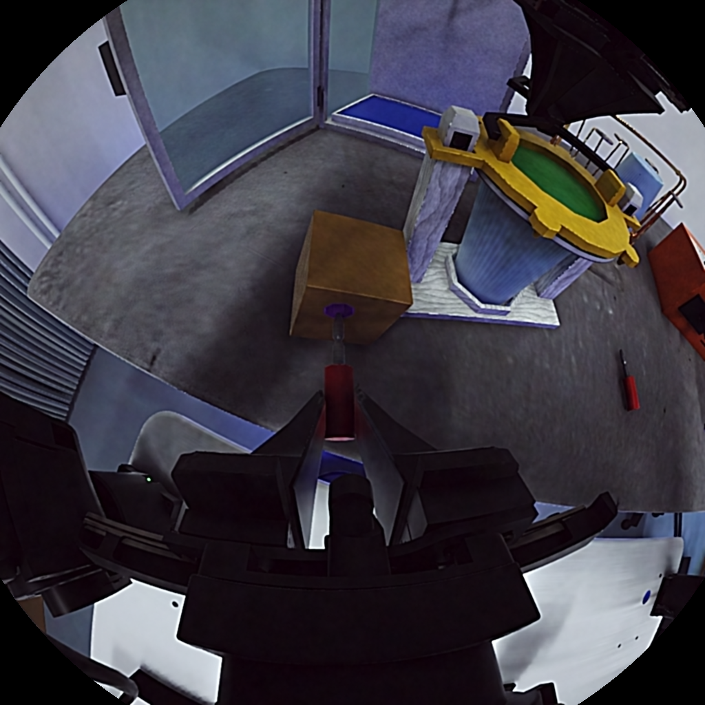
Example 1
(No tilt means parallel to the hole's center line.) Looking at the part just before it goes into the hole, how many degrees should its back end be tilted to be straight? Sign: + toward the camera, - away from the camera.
-3°

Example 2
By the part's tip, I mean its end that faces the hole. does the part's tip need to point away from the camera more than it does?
no

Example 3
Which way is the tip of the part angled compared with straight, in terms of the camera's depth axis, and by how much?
Away from the camera, 3°

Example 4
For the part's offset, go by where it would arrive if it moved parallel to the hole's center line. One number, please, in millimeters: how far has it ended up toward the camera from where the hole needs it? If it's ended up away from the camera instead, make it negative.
+1.8 mm

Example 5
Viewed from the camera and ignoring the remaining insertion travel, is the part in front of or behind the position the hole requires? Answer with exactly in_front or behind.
in_front

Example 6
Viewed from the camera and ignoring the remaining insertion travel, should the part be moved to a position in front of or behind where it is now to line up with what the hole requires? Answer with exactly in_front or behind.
behind
